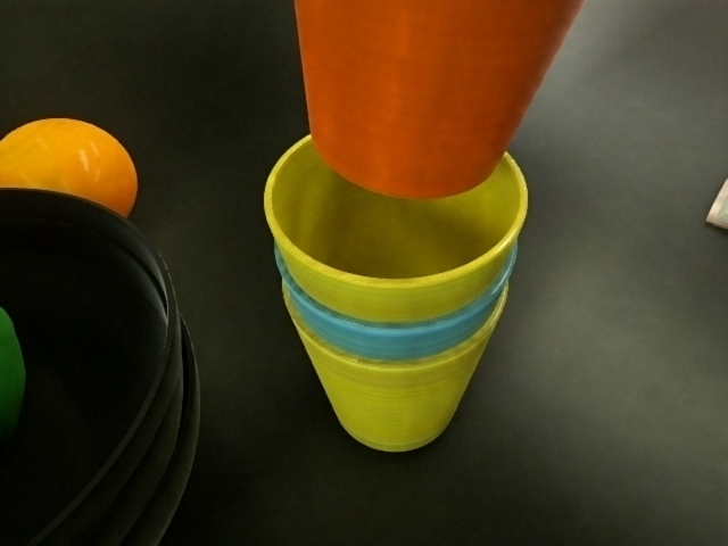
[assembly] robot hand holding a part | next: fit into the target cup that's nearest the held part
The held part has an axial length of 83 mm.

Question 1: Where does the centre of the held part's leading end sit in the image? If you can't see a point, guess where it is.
[405, 140]
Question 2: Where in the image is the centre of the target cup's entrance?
[394, 186]
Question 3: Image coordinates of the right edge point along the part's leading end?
[497, 151]
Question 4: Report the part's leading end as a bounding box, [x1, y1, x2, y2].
[311, 90, 497, 202]
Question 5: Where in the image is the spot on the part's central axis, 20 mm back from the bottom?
[416, 77]
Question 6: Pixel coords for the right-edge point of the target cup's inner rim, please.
[519, 187]
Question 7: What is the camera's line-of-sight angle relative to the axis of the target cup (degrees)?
50
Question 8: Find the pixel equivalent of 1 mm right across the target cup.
3.3
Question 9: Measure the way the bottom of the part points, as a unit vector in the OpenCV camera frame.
[-0.10, 0.68, 0.73]
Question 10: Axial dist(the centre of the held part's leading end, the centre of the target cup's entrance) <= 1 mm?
no
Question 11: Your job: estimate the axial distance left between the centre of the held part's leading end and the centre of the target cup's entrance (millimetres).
12
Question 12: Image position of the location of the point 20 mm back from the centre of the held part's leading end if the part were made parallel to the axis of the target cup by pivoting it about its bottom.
[406, 77]
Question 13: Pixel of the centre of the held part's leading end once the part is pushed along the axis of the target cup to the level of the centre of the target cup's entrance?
[404, 174]
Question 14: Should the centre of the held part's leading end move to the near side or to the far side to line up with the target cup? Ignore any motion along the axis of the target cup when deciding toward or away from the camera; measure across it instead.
near side
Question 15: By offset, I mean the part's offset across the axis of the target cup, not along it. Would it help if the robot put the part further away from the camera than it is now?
No
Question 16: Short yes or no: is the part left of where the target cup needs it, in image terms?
No
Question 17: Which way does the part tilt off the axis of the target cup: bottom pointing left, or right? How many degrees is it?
8 degrees left
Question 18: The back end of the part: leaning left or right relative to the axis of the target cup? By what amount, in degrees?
8 degrees right
